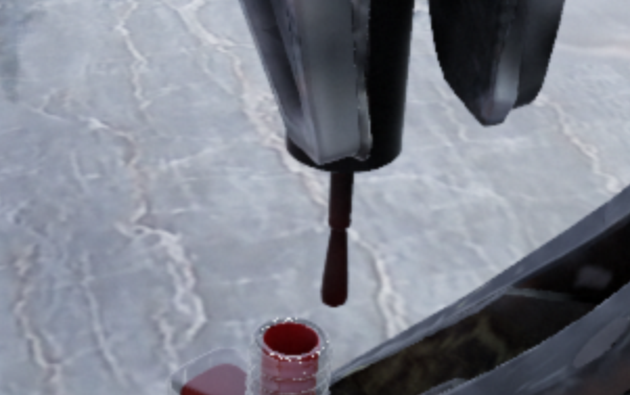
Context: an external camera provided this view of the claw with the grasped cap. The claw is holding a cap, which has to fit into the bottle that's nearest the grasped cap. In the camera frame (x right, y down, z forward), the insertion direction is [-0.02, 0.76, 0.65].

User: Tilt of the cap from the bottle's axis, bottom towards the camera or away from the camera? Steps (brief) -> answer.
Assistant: If it were straight, the cap would be seen about 53° from end-on
It's seen about 55° from end-on
Its top leans 55 - 53 = 2° away from the camera, so its bottom points towards the camera
=> towards
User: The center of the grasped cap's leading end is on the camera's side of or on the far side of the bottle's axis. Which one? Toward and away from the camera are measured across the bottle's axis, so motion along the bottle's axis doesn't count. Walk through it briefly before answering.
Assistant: Bottom at (333, 302), bottle at (290, 338)
Gap along the axis ≈ 0.4 mm
Pushed straight in, it lands at (333, 304)
Its miss has a component of 36.6 px away from the camera
Scale that way ≈ 4.41 px/mm
Offset = 36.6 / 4.41 = 8.3 mm
=> far side
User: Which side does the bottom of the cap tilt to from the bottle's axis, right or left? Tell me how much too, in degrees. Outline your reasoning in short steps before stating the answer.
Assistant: Bottom at (333, 302)
20 mm back along its center line: (340, 178)
If it were straight, that would be at (343, 181)
The difference has a component of 2.9 px left
At about 7.6 px/mm, that's 2.9 / 7.6 = 0.4 mm
Its top leans asin(0.4 / 20) = 1° that way, so its bottom points right
=> 1 deg right
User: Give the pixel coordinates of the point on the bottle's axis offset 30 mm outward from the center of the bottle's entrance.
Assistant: (300, 146)
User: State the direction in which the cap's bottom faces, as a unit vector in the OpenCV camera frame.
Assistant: [-0.01, 0.78, 0.62]
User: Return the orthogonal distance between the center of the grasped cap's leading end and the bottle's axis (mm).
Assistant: 10.1
